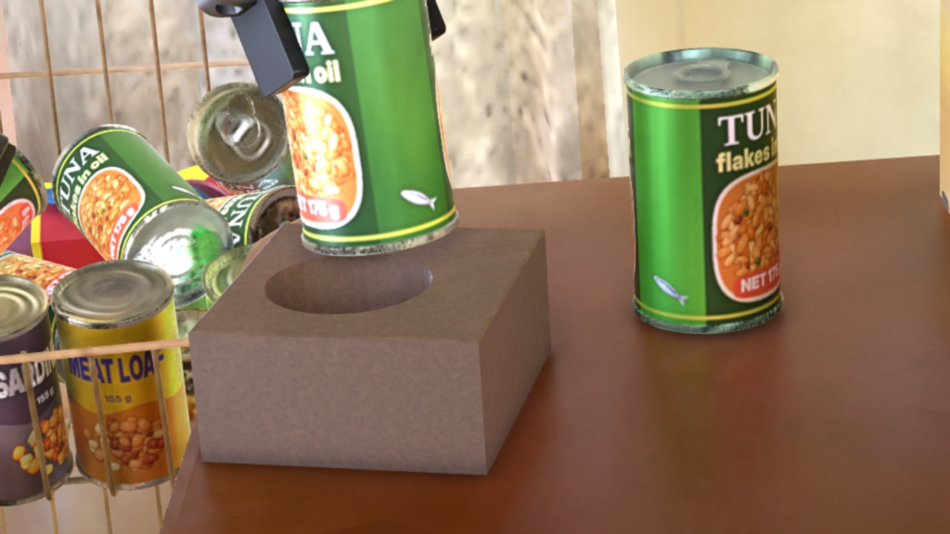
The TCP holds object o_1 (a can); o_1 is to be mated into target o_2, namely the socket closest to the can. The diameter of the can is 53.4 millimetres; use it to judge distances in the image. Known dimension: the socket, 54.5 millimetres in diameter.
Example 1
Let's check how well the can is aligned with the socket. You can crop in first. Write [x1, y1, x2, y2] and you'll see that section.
[170, 0, 660, 490]
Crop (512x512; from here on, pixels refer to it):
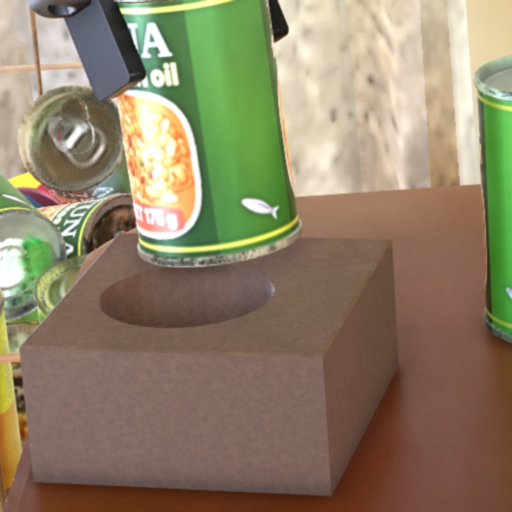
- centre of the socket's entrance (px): (186, 295)
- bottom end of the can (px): (220, 242)
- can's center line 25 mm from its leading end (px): (209, 167)
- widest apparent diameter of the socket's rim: 176 px
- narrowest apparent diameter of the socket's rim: 62 px
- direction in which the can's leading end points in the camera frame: [0.13, 0.95, 0.28]
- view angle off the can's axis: 75 degrees
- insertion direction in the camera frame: [0.06, 0.93, 0.35]
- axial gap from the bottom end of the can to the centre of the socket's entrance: 4.0 mm
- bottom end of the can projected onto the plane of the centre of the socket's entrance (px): (221, 253)
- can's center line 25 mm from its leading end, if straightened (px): (215, 168)
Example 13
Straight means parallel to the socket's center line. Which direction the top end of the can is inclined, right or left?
It is inclined to the left.
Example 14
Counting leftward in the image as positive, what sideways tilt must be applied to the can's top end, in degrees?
-4°
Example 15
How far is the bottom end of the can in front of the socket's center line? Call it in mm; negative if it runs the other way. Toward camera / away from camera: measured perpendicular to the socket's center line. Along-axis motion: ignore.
-34.8
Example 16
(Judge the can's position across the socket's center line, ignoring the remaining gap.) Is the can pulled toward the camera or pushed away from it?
pushed
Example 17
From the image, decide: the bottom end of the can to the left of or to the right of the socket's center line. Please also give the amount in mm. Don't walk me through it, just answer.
12.2 mm right
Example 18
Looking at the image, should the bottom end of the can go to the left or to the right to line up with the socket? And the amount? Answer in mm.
12.2 mm left
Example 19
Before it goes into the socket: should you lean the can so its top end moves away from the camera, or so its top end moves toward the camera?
toward
